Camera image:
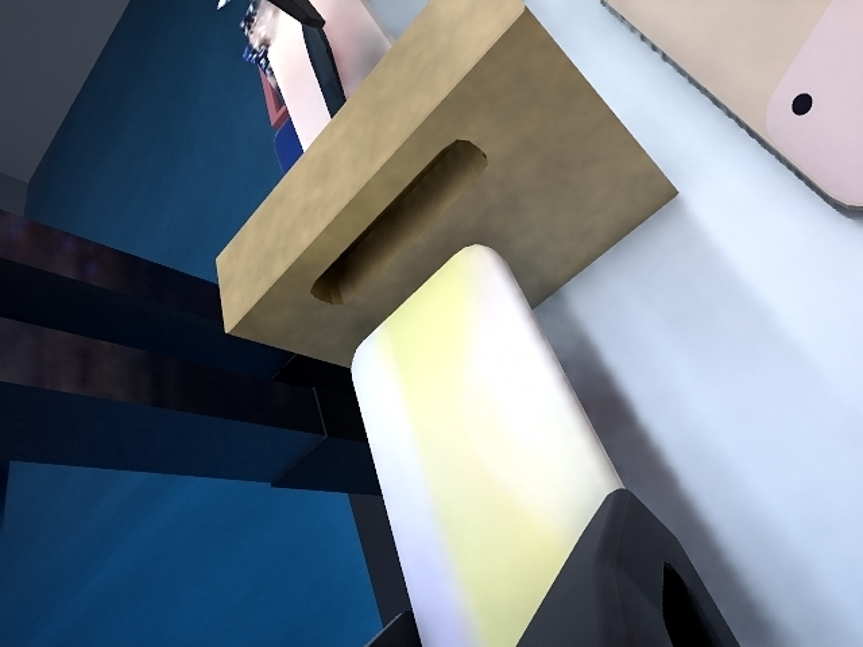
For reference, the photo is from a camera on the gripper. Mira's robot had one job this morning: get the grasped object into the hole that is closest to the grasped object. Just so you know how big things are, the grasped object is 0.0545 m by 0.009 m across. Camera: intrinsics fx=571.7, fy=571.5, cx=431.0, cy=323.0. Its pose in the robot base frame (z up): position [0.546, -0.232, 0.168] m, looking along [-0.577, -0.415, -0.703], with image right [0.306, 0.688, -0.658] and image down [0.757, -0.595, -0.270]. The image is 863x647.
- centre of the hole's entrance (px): x=394, y=230
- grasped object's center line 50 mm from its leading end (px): x=479, y=472
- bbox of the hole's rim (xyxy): [310, 139, 487, 304]
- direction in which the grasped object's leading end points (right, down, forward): [-0.29, -0.77, 0.57]
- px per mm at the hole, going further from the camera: 2.8
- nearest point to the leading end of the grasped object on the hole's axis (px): x=408, y=265
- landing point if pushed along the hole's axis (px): x=401, y=266
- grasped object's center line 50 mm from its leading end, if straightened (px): x=482, y=470
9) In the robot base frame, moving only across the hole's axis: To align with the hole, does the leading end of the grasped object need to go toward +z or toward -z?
+z
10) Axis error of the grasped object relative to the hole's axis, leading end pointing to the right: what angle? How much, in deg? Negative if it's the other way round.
1
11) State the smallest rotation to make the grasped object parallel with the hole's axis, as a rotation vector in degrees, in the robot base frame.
[0, 0, 1]
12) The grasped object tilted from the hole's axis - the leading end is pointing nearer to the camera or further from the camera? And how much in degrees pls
0°
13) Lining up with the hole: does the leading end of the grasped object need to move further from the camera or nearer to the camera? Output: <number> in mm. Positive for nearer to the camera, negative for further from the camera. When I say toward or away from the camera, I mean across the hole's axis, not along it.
13.7
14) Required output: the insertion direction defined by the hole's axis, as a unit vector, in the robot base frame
[-1.00, 0.00, 0.00]
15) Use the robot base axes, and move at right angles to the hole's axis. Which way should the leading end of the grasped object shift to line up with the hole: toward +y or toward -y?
+y
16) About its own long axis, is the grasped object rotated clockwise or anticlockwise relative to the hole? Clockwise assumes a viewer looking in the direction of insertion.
anticlockwise
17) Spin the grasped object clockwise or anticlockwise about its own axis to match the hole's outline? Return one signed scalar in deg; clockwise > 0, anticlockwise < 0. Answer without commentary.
2
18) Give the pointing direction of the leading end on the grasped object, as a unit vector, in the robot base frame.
[-1.00, 0.02, 0.00]
